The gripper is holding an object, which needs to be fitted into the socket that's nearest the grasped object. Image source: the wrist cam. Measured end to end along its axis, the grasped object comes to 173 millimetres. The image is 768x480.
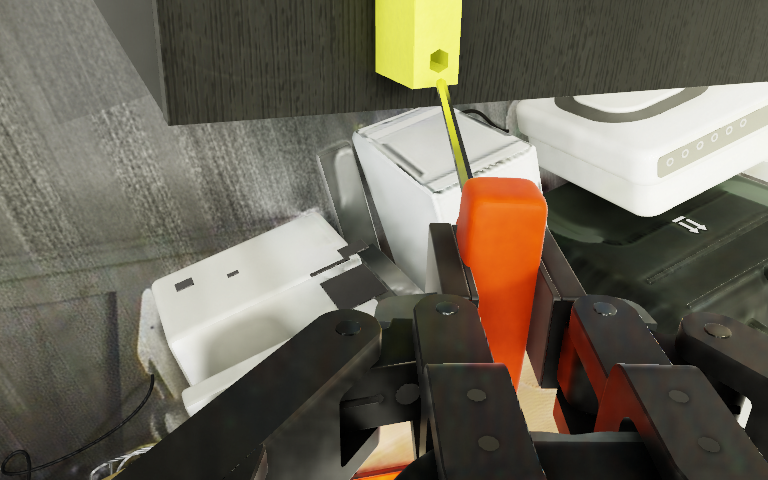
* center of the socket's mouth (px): (439, 61)
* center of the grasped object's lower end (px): (440, 82)
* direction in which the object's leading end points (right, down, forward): [0.00, -0.53, 0.85]
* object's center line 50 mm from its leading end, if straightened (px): (506, 109)

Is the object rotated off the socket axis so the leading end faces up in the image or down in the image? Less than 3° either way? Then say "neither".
up

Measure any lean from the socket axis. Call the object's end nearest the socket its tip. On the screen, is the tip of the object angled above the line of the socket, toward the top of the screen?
Yes

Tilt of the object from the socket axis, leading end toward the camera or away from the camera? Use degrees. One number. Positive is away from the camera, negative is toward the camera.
+22
